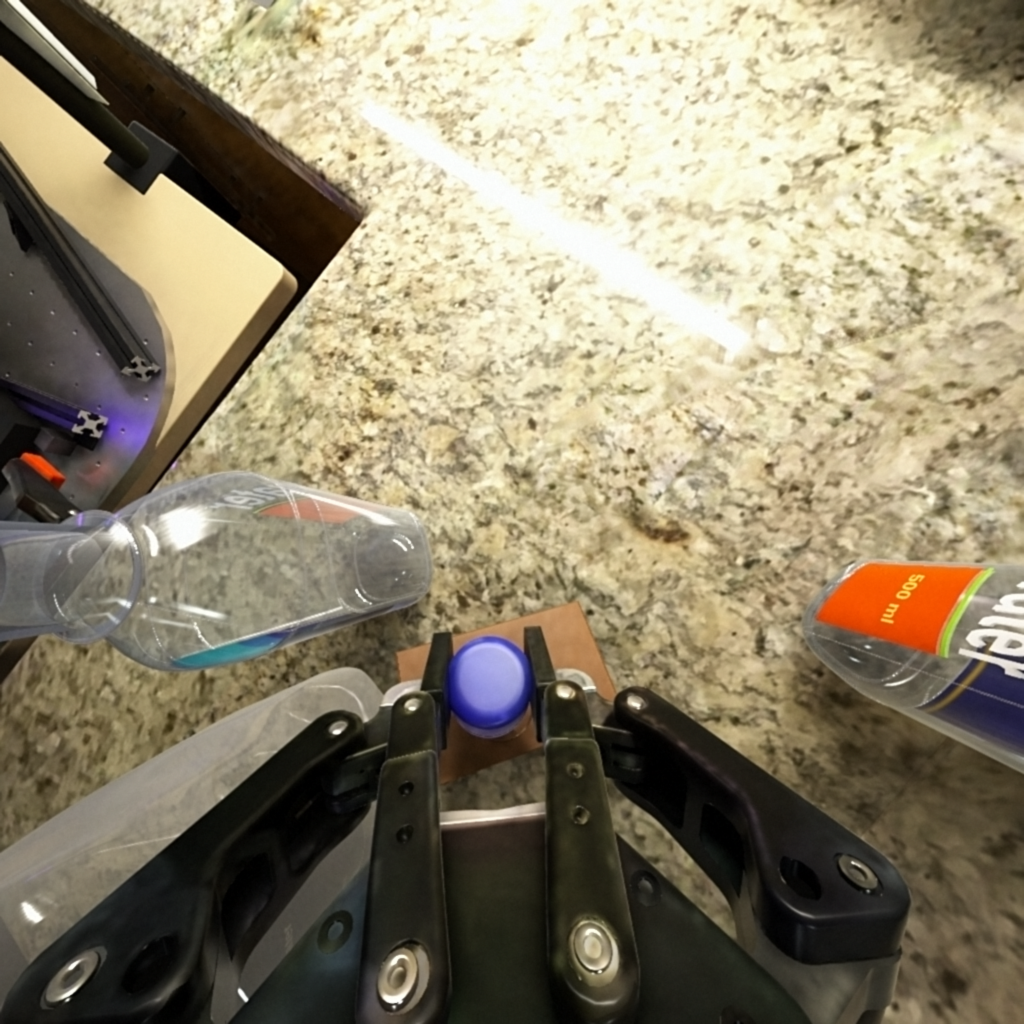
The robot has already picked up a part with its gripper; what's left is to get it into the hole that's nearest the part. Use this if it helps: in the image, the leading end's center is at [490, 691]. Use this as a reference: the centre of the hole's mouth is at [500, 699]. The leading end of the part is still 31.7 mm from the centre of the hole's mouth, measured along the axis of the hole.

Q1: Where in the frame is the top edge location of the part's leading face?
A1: [491, 650]

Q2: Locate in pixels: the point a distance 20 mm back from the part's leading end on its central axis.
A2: [489, 678]

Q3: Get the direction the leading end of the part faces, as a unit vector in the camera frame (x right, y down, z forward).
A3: [-0.04, 0.60, 0.80]

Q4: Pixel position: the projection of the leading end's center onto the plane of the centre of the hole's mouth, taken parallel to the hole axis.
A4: [486, 700]

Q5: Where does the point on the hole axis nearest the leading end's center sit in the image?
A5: [506, 689]

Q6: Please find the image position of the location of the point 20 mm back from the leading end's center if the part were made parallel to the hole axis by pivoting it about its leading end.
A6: [492, 683]

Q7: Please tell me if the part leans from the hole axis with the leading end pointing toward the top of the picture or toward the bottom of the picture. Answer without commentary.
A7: down

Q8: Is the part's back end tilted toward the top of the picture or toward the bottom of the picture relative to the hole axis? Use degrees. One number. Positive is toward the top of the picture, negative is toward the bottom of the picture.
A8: +4

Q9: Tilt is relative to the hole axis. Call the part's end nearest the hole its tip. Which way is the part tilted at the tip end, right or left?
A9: Right

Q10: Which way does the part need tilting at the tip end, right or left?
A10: Left

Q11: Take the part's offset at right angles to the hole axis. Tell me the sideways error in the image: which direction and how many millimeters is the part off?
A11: Left, 6.5 mm

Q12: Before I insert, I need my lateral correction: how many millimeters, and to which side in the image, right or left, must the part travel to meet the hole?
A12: 6.5 mm, right

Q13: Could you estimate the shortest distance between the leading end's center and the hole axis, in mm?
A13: 6.6 mm
